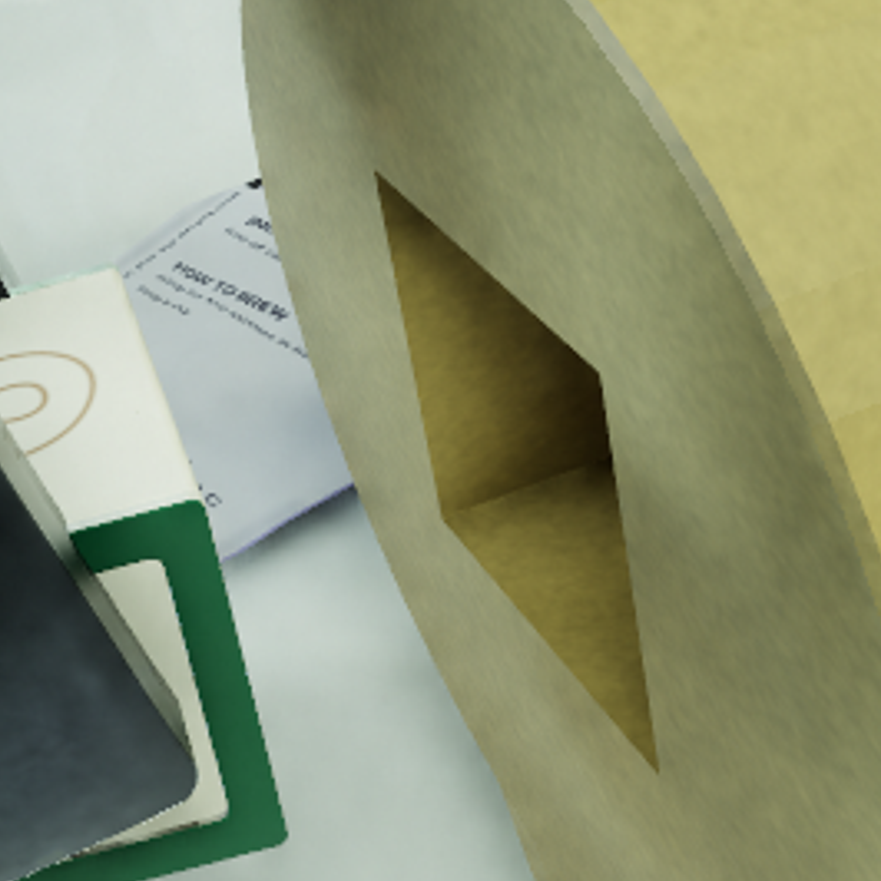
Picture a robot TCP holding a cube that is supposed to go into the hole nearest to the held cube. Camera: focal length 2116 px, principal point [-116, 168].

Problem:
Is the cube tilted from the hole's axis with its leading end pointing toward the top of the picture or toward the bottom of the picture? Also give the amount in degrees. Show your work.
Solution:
Leading end at [200, 538]
10 mm back along its center line: [63, 575]
If it were straight, that would be at [67, 586]
The difference has a component of 12.6 px toward the top of the picture
At about 14.48 px/mm, that's 12.6 / 14.48 = 0.9 mm
Its back end leans asin(0.9 / 10) = 5° that way, so its leading end points toward the bottom of the picture
So: down, 5°
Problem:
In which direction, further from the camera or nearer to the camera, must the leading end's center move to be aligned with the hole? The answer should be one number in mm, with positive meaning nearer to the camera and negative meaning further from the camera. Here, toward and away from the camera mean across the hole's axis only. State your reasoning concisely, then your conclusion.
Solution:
Leading end at [200, 538], hole at [509, 456]
Gap along the axis ≈ 23.8 mm
Pushed straight in, it lands at [508, 423]
Its miss has a component of 12.5 px nearer to the camera
Scale that way ≈ 4.27 px/mm
Offset = 12.5 / 4.27 = 2.9 mm
So: -2.9
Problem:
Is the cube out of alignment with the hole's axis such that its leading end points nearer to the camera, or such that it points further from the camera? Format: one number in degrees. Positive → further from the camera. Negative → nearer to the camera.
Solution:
-7
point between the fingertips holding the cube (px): [30, 653]
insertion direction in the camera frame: [0.94, -0.33, 0.08]
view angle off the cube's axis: 87°
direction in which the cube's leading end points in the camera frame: [0.96, -0.27, -0.05]
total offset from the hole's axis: 3.6 mm
